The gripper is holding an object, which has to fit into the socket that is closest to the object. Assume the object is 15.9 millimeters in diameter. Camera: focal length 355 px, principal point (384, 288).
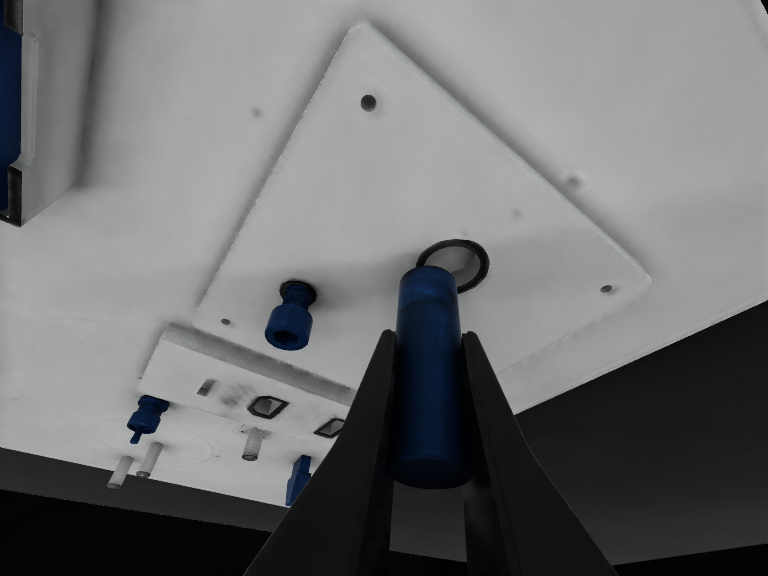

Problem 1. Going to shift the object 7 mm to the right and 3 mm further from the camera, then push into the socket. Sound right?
Not yet. Swing the object's rear end 3.2 degrees to the right, pivoting on its leading end. Then make that move, and push it straight in.
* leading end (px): (427, 285)
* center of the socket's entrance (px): (451, 269)
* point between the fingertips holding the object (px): (431, 349)
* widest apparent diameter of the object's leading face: 57 px
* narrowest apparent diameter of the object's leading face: 41 px
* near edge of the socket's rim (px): (449, 246)
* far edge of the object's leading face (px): (430, 305)

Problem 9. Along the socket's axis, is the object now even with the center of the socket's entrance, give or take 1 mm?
no
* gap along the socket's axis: 9 mm
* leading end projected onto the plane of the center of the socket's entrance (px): (425, 265)
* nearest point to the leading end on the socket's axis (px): (455, 289)
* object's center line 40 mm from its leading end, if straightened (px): (440, 424)
